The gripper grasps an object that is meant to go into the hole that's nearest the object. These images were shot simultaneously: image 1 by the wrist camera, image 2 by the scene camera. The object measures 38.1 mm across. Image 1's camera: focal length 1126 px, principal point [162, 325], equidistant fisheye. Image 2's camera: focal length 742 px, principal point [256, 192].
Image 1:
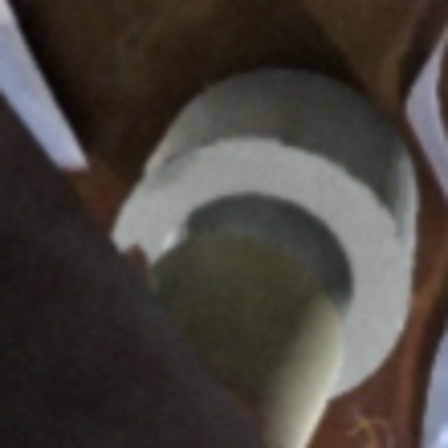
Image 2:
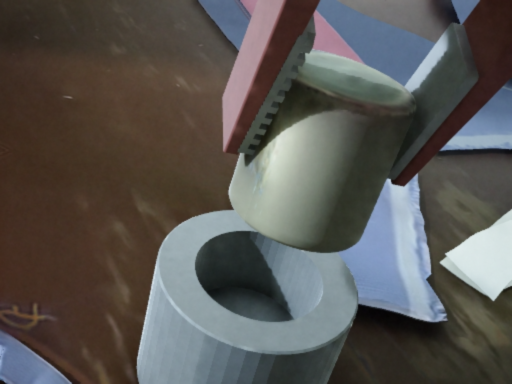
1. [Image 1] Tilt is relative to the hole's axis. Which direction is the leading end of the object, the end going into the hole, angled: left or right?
right
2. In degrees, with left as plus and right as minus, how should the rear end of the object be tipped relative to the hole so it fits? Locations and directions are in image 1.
-7.9°
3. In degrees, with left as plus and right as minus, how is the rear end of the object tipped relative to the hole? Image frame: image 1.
+7.9°
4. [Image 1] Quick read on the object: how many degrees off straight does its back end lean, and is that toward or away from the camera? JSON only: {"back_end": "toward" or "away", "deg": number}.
{"back_end": "away", "deg": 2.0}
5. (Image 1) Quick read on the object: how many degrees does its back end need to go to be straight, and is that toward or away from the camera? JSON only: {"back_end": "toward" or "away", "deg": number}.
{"back_end": "toward", "deg": 2.0}
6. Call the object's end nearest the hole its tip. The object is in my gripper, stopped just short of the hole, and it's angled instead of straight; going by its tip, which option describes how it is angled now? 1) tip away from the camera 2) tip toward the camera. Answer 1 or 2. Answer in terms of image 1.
2
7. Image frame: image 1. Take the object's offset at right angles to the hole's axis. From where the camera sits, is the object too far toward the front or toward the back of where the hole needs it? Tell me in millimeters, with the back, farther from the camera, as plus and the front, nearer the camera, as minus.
-5 mm
